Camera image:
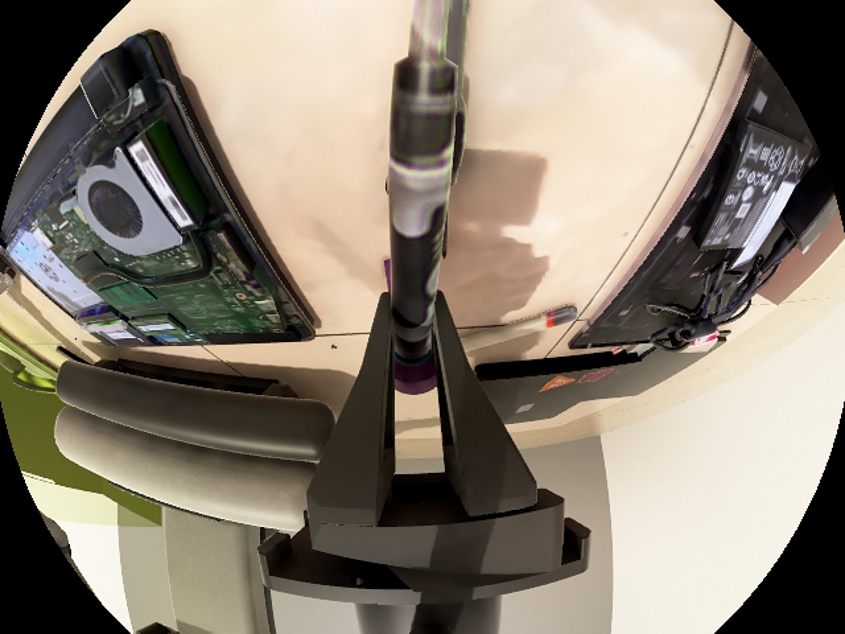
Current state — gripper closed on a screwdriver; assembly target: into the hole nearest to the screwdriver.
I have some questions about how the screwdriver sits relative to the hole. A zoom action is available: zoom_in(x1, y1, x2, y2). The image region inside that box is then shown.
zoom_in(340, 250, 480, 390)
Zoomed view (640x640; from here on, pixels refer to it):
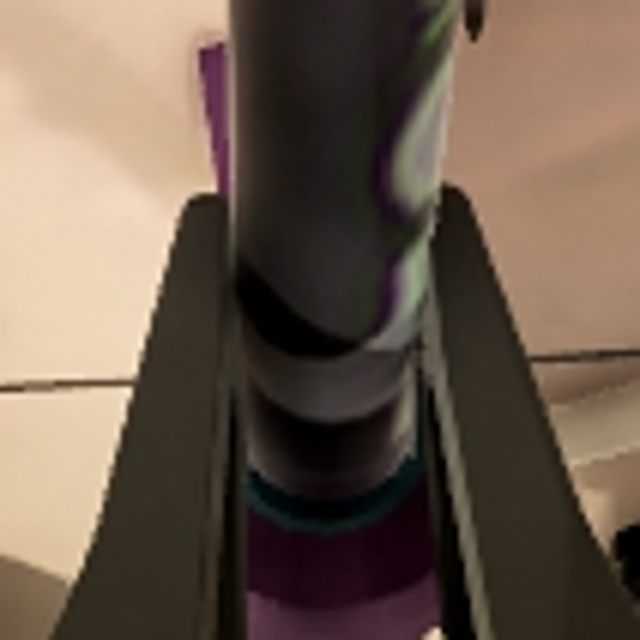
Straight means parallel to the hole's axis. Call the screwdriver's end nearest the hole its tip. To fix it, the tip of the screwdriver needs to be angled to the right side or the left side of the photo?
It needs to be angled to the right side.
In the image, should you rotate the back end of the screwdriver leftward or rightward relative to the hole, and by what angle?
Leftward, 4°
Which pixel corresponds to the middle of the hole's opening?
(325, 438)
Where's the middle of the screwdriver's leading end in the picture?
(326, 425)
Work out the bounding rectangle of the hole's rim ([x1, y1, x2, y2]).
[236, 358, 415, 521]
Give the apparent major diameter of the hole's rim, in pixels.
181
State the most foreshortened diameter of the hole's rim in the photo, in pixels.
162
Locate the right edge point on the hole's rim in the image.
(416, 425)
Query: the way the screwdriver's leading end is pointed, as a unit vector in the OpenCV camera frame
[-0.05, 0.51, 0.86]
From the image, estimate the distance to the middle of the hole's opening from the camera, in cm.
14.6 cm
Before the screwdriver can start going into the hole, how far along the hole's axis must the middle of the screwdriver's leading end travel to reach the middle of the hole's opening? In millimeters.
3.1 mm
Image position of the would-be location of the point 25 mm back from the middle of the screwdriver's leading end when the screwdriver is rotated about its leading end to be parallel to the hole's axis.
(310, 305)
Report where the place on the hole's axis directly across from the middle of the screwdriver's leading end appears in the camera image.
(324, 425)
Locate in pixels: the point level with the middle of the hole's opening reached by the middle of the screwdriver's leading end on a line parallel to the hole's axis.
(327, 437)
